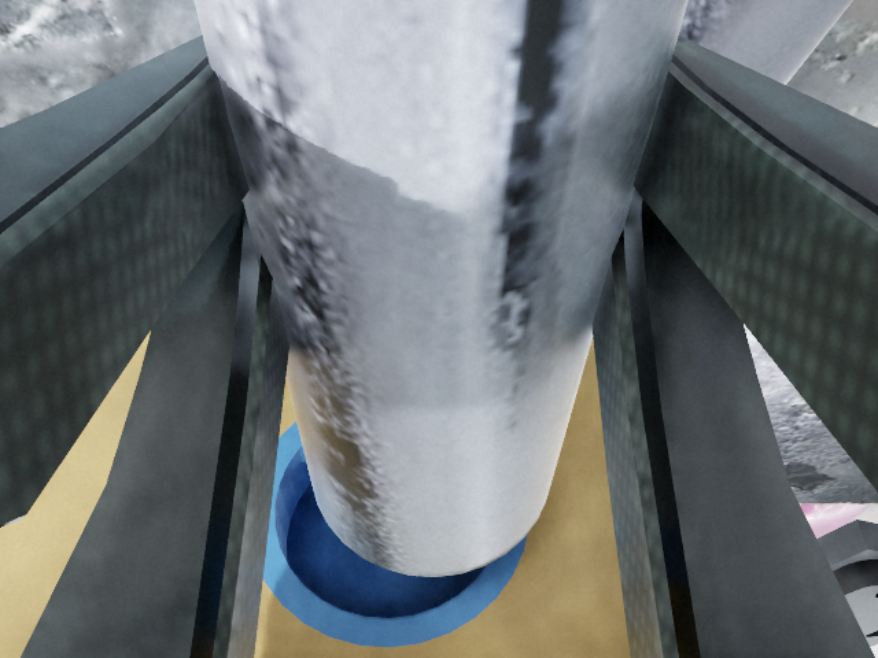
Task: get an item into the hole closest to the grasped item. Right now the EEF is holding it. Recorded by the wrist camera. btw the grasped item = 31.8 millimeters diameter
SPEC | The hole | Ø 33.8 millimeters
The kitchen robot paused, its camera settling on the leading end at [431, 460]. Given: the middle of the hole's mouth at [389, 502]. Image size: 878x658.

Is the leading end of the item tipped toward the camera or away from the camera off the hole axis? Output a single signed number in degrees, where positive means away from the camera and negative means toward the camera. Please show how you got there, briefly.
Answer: If it were straight, the item would be seen about 28° from end-on
It's seen about 28° from end-on
Its back end leans 28 - 28 = 0°
=> 0
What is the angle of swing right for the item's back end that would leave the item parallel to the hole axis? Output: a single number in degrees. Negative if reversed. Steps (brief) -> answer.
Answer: Leading end at [431, 460]
50 mm back along its center line: [436, 177]
If it were straight, that would be at [436, 177]
The difference has a component of 0.4 px right
At about 11.89 px/mm, that's 0.4 / 11.89 = 0.0 mm
Its back end leans asin(0.0 / 50) = 0° that way
=> 0
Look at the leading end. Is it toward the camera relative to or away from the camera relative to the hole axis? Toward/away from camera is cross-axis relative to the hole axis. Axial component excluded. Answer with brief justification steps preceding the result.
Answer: Leading end at [431, 460], hole at [389, 502]
Gap along the axis ≈ 14.5 mm
Pushed straight in, it lands at [430, 507]
Its miss has a component of 6.4 px toward the camera
Scale that way ≈ 6.24 px/mm
Offset = 6.4 / 6.24 = 1.0 mm
=> toward
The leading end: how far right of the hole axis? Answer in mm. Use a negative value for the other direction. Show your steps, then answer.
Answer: Leading end at [431, 460], hole at [389, 502]
Gap along the axis ≈ 14.5 mm
Pushed straight in, it lands at [430, 507]
Its miss has a component of 40.4 px right
Scale that way ≈ 6.74 px/mm
Offset = 40.4 / 6.74 = 6.0 mm
=> +6.0
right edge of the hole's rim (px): [503, 498]
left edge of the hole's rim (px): [274, 506]
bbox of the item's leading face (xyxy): [311, 362, 550, 578]
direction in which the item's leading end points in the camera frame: [-0.02, 0.61, 0.79]
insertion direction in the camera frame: [-0.02, 0.61, 0.79]
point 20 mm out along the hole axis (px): [384, 434]
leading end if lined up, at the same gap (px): [386, 455]
